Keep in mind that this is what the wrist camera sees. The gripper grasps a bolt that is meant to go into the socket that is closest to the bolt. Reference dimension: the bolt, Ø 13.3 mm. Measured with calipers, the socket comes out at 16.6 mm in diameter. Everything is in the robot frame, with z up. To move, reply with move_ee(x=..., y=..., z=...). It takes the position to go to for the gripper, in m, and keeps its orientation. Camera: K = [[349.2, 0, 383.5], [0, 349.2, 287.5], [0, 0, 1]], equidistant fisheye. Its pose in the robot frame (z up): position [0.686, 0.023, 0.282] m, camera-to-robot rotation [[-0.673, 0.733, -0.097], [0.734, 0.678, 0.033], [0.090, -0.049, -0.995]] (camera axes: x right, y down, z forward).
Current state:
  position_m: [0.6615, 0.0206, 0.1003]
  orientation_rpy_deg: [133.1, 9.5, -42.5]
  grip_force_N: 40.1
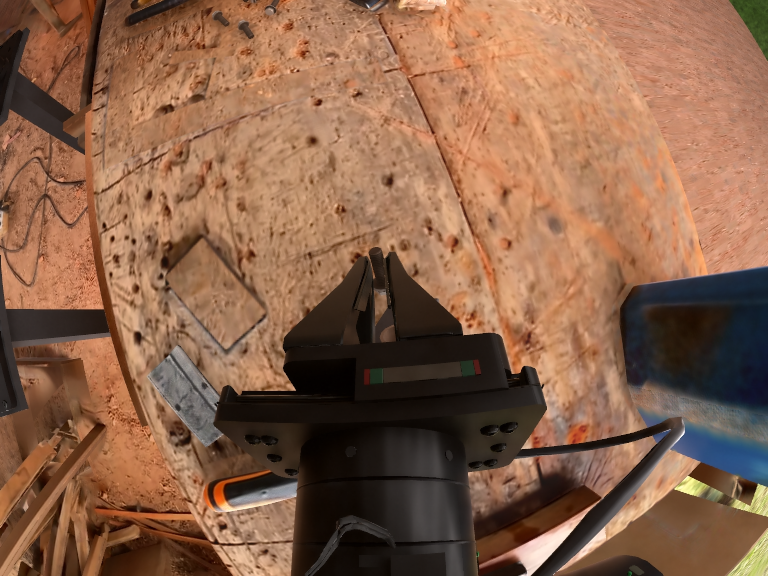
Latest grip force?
40.1 N
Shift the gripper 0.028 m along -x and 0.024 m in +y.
move_ee(x=0.6335, y=0.0446, z=0.1003)
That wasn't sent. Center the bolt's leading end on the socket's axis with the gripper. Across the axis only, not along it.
move_ee(x=0.6617, y=0.0208, z=0.1008)
